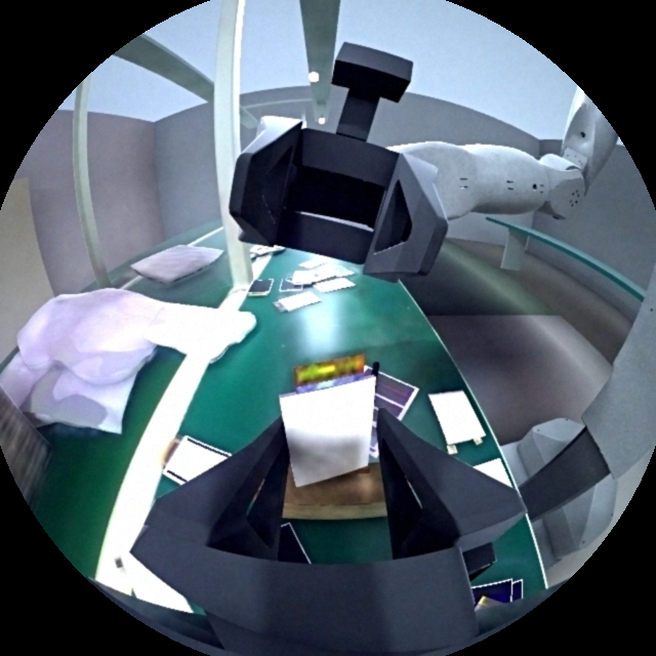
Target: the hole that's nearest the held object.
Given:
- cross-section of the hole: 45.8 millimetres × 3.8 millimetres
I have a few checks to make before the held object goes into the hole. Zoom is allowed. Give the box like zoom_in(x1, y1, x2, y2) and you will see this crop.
zoom_in(190, 300, 410, 520)
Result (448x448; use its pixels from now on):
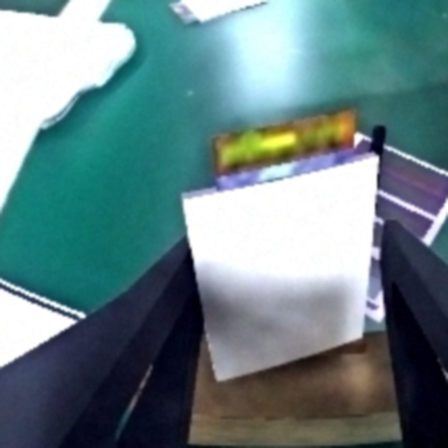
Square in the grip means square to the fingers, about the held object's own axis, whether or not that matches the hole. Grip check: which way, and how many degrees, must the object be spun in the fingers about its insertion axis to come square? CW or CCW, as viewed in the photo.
CW 21°
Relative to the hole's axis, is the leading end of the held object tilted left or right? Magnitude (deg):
1° right
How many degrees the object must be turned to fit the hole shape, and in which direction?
20° clockwise
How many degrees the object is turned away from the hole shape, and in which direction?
20° counterclockwise
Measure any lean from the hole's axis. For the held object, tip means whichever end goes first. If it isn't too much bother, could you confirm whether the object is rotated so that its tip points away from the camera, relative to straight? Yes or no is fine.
No
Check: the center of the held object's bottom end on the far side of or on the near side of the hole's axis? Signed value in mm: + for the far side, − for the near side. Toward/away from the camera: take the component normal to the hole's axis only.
-5.6
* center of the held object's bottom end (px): (290, 358)
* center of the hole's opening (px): (294, 351)
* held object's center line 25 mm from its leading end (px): (289, 301)
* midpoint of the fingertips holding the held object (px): (291, 246)
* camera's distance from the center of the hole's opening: 15.8 cm
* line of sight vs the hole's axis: 22°
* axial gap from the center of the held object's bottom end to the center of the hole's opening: 8.2 mm
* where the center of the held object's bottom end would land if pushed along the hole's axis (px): (290, 367)
